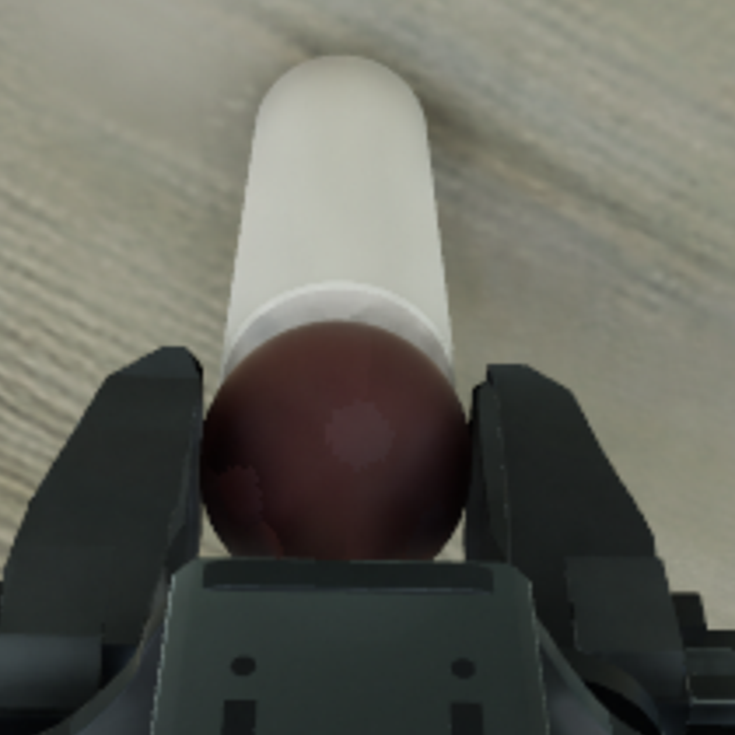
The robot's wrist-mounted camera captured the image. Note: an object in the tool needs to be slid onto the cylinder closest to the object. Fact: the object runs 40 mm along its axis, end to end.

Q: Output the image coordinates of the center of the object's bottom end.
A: (337, 421)
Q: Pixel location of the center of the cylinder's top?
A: (337, 394)
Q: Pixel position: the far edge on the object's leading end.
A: (335, 522)
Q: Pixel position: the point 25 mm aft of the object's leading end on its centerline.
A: (335, 533)
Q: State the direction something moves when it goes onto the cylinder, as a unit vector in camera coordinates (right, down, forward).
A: [-0.07, -0.38, 0.92]
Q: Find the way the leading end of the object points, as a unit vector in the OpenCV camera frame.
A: [-0.07, -0.37, 0.93]
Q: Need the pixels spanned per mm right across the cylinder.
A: 8.2
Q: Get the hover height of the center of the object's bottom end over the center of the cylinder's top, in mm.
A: 0.8 mm
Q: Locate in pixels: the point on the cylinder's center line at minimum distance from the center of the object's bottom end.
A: (337, 398)
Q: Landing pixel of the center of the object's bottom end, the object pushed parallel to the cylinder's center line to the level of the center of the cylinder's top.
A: (337, 418)
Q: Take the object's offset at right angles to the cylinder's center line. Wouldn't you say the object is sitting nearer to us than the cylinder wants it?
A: No
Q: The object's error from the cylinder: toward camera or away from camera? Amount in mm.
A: Away from camera, 3.3 mm.
